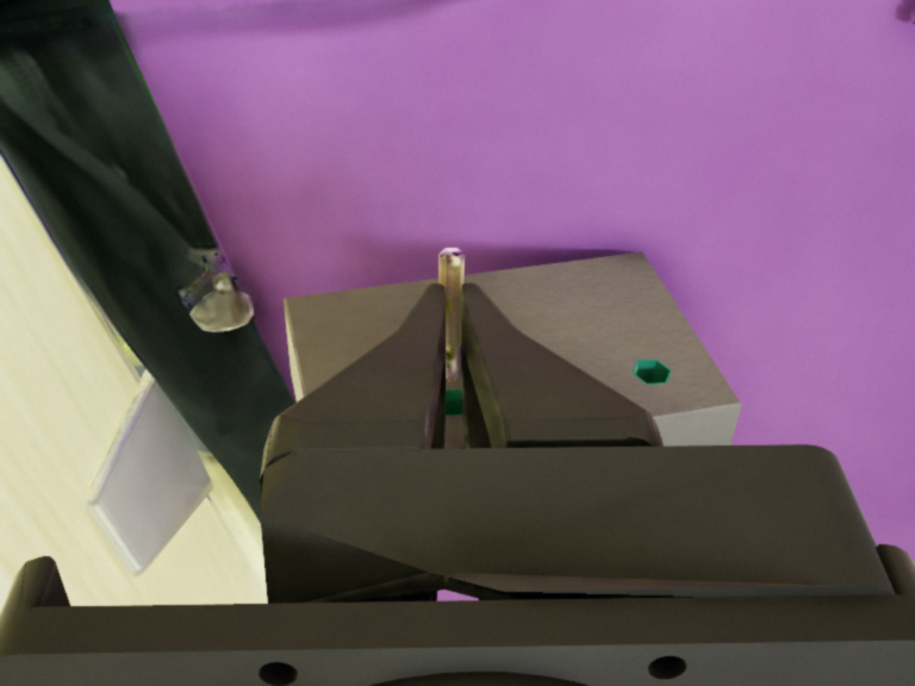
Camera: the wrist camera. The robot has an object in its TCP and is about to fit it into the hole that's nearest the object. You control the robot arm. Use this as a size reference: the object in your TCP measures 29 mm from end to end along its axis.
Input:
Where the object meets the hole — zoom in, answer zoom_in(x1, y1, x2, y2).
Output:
zoom_in(350, 240, 570, 460)
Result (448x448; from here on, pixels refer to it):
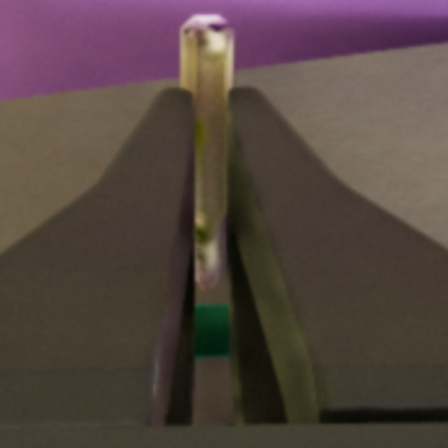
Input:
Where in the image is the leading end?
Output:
(207, 287)
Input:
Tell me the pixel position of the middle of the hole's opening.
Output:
(211, 330)
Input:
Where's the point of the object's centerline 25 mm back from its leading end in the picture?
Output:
(207, 65)
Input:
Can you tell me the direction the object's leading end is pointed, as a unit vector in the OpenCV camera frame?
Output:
[-0.01, 0.84, 0.55]
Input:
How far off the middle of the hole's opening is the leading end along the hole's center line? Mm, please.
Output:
7.8 mm
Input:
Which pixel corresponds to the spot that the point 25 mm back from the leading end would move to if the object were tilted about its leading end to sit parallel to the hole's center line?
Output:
(213, 85)
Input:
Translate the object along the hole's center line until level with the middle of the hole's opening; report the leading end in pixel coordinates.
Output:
(205, 344)
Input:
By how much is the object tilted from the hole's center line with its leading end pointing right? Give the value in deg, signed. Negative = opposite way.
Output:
1
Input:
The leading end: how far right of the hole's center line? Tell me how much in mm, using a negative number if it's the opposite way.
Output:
-0.6
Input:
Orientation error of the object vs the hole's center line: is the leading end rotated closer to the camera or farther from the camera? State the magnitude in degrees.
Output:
Closer, 7°
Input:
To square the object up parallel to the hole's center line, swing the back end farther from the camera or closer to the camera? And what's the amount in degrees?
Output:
Closer, 7°
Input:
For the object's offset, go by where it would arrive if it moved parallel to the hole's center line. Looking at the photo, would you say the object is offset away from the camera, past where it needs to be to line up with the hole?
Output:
No
